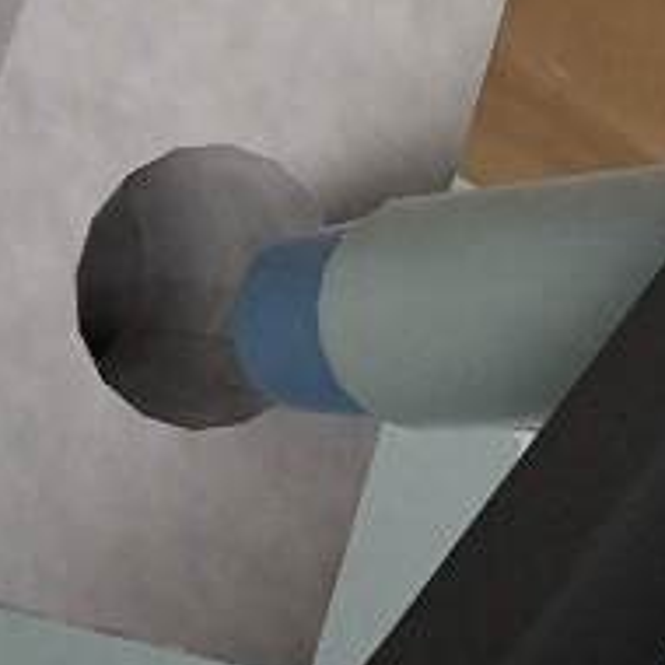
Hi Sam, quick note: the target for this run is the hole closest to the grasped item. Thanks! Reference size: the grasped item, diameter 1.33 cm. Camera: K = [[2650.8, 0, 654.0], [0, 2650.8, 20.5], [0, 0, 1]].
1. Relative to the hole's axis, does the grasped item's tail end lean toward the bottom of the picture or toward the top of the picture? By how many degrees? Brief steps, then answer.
Leading end at [305, 322]
20 mm back along its center line: [525, 304]
If it were straight, that would be at [468, 345]
The difference has a component of 47.9 px toward the top of the picture
At about 18.35 px/mm, that's 47.9 / 18.35 = 2.6 mm
Its tail end leans asin(2.6 / 20) = 7° that way, so its leading end points toward the bottom of the picture
Answer: up, 7°
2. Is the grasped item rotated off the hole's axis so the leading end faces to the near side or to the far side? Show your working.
If it were straight, the grasped item would be seen about 26° from end-on
It's seen about 37° from end-on
Its tail end leans 37 - 26 = 11° to the far side, so its leading end points to the near side
Answer: near side
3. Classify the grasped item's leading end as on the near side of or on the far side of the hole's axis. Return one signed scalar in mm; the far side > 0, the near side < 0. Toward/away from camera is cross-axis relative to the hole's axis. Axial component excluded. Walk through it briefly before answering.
Leading end at [305, 322], hole at [210, 286]
Gap along the axis ≈ 9.0 mm
Pushed straight in, it lands at [242, 314]
Its miss has a component of 35.3 px to the far side
Scale that way ≈ 14.51 px/mm
Offset = 35.3 / 14.51 = 2.4 mm
Answer: +2.4
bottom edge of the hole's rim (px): [189, 430]
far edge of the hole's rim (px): [338, 303]
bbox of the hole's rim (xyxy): [74, 143, 339, 431]
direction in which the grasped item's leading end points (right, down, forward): [-0.70, 0.13, 0.70]
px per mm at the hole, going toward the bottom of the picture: 16.0
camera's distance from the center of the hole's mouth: 17.0 cm
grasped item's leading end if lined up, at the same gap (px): [272, 293]
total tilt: 13°
